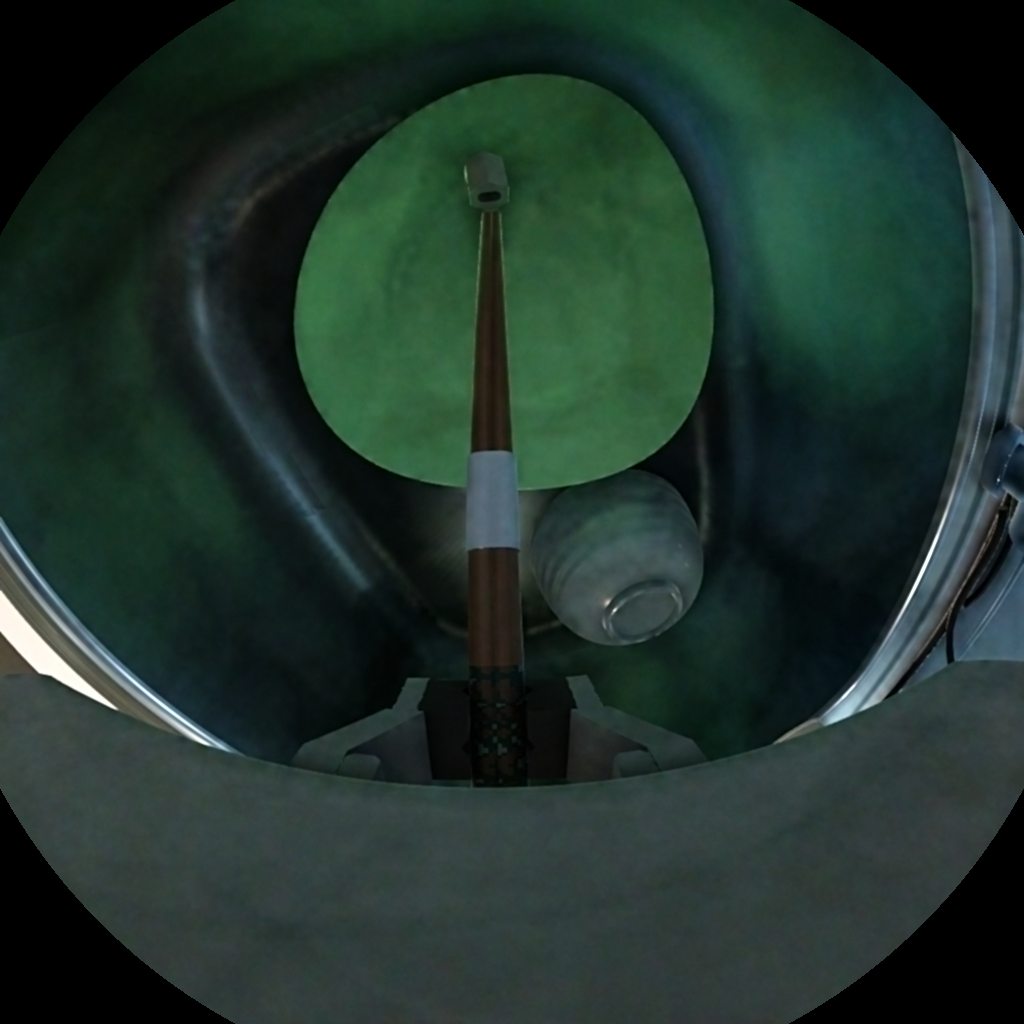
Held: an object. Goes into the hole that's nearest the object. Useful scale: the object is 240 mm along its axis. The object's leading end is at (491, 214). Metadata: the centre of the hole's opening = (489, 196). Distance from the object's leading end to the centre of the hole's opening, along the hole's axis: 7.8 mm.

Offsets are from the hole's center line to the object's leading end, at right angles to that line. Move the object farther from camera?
No
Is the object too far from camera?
Yes
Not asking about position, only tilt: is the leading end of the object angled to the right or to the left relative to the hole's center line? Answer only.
Right
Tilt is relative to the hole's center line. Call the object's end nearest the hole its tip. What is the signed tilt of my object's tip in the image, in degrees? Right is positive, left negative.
4°
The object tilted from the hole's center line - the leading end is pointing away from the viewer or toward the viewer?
Away
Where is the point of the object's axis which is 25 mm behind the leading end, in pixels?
(491, 243)
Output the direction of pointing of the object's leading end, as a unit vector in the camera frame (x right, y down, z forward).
[-0.03, -0.94, 0.33]
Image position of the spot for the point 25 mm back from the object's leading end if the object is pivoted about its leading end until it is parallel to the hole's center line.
(498, 257)
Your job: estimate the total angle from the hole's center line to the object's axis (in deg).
19
